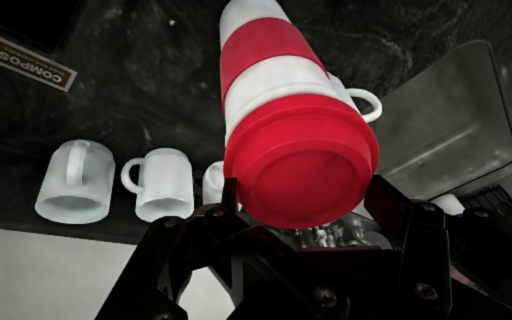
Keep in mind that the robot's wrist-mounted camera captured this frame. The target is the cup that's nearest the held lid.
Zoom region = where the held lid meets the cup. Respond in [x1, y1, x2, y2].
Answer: [170, 0, 420, 250]
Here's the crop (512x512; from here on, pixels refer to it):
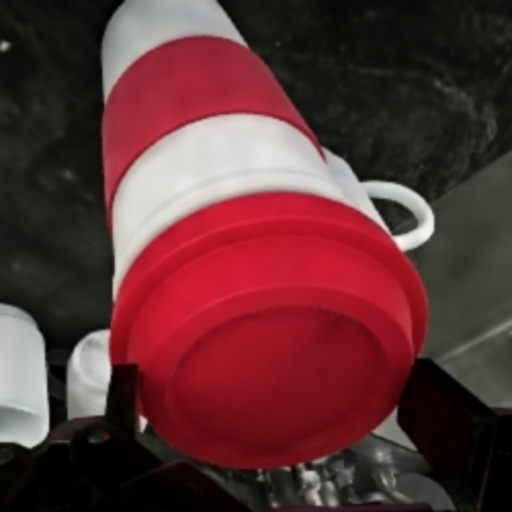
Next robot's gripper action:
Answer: Tilt the held lid's tail end 4° right and 14° away from the camera, pivoting on its leading end. Shift the held lid 1.0 mm left and 2.1 mm away from the camera. Then slide it straight on.
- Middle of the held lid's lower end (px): (259, 323)
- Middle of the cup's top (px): (245, 291)
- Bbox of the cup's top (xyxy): [115, 186, 375, 364]
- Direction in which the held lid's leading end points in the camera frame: [-0.04, -0.66, 0.75]
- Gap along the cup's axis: 16.1 mm
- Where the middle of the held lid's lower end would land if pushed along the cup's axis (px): (247, 286)
